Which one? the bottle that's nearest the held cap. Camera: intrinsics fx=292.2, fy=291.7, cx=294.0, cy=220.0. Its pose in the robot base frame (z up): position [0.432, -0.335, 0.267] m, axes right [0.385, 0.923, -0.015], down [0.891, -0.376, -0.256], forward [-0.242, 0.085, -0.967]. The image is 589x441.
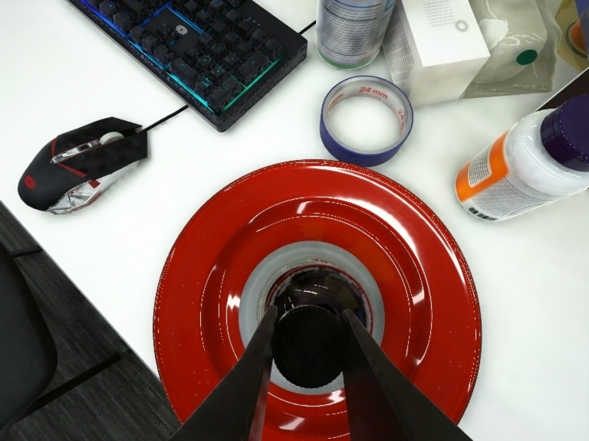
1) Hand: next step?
Swing the held cap's rear end 3° to the left, pivoting on its leading end. Move the held cap 7 mm to the right and 5 mm toward the top of the picture. Then guide it straight on.
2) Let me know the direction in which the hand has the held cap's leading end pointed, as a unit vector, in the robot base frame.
[0.01, -0.05, -1.00]
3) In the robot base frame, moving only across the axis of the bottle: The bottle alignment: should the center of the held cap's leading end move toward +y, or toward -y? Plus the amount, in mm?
+y, 9 mm
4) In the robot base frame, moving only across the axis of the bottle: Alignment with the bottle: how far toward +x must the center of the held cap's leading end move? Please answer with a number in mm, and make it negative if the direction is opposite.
-2
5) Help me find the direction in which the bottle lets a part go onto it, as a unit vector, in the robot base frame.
[0.00, 0.00, -1.00]
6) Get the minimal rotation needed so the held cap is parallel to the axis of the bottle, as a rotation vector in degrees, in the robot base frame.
[3, 1, 0]
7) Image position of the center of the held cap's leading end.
(306, 339)
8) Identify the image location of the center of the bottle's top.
(323, 324)
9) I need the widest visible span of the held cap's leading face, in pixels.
71 px
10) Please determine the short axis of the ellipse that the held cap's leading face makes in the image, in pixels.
67 px
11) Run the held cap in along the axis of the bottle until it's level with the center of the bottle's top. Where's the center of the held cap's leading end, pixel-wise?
(306, 337)
